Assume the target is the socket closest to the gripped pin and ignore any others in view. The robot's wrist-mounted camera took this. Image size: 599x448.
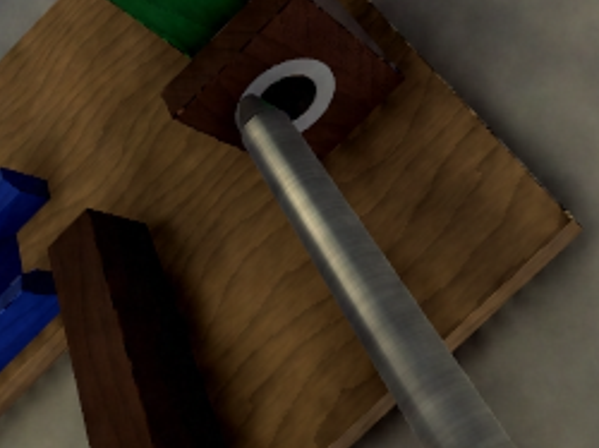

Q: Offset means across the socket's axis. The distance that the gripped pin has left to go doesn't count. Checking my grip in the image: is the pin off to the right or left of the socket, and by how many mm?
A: Left, 6 mm
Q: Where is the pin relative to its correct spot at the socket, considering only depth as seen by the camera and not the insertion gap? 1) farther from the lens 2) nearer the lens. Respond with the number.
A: 2
